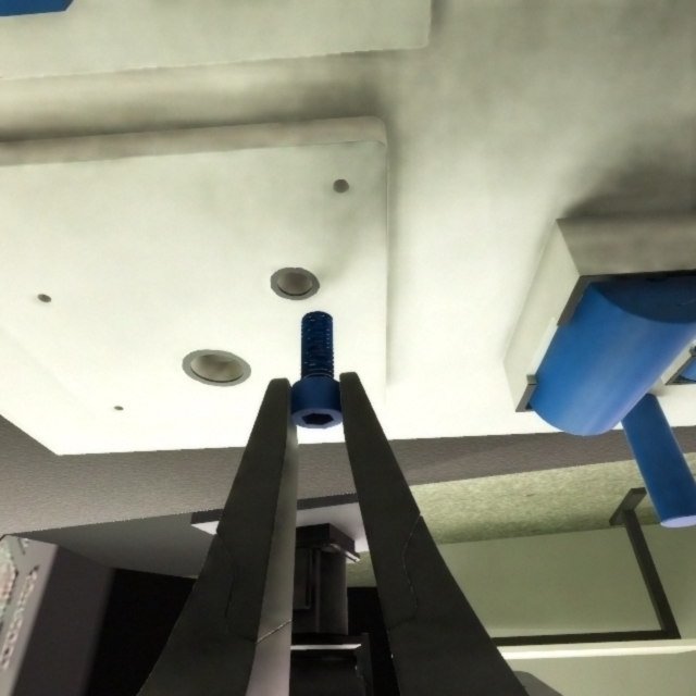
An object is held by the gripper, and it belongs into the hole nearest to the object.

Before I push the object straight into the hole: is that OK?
Not yet. Swing the object's tail end 4 deg toward the camera, pivoting on its leading end. Move the object 6 mm left and 3 mm toward the camera. Then slide it straight in.
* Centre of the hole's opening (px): [294, 284]
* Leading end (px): [317, 319]
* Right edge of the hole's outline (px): [312, 285]
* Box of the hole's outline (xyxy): [277, 272, 312, 296]
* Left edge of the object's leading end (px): [301, 318]
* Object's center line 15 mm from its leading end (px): [317, 369]
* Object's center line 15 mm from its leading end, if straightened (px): [316, 367]
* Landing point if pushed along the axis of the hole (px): [317, 294]
